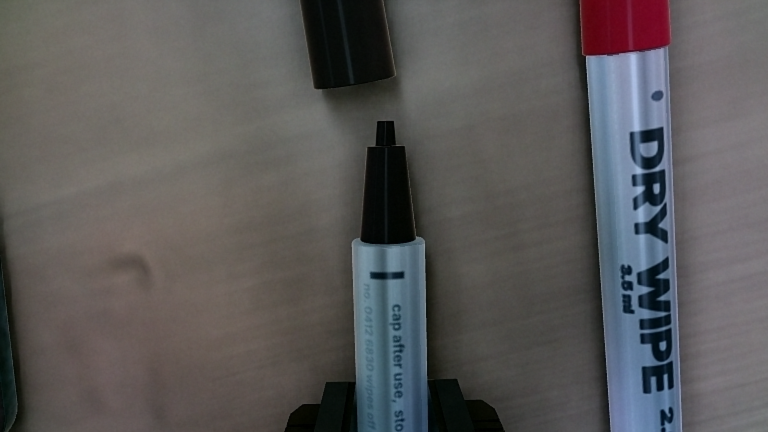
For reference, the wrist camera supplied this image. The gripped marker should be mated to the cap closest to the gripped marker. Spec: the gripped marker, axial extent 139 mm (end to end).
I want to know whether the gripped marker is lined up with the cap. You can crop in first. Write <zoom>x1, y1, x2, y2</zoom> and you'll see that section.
<zoom>230, 10, 510, 290</zoom>
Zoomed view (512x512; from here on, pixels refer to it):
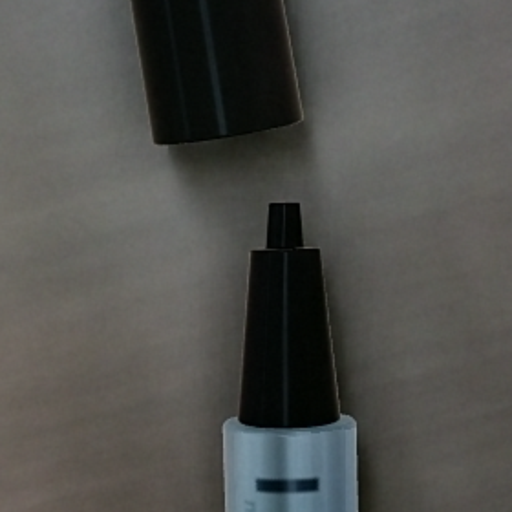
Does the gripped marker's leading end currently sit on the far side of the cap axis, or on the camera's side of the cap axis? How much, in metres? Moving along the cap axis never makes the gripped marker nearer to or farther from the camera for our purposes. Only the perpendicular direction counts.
Hard to tell from this view: somewhere between 0.0080 m to the camera's side and 0.0060 m to the far side. I'd look again from closer, or from another side.
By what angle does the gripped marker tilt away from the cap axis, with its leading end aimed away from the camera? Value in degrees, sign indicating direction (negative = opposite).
+7
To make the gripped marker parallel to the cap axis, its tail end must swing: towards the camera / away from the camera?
Away
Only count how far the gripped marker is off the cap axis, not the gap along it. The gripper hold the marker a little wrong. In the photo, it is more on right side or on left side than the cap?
Right side
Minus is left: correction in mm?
-4.8 mm
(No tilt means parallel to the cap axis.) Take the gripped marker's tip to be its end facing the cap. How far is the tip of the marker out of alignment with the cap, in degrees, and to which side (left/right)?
8 degrees, right
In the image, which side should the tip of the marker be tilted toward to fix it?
Left
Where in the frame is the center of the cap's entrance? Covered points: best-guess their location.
(228, 132)
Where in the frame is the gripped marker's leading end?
(284, 202)
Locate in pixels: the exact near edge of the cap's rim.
(228, 136)
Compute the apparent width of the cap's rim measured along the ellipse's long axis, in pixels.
131 px
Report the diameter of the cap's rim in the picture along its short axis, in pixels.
7 px
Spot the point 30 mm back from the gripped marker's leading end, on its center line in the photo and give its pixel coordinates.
(290, 464)
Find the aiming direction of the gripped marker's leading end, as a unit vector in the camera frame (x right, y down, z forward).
[-0.02, -0.99, -0.13]
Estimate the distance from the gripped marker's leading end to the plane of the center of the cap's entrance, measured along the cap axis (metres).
0.0088 m
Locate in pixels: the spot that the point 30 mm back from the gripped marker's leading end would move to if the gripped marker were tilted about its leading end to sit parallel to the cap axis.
(323, 453)
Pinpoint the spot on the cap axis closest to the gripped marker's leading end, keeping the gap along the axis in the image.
(241, 212)
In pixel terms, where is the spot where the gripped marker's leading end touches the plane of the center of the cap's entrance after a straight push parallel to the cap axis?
(271, 124)
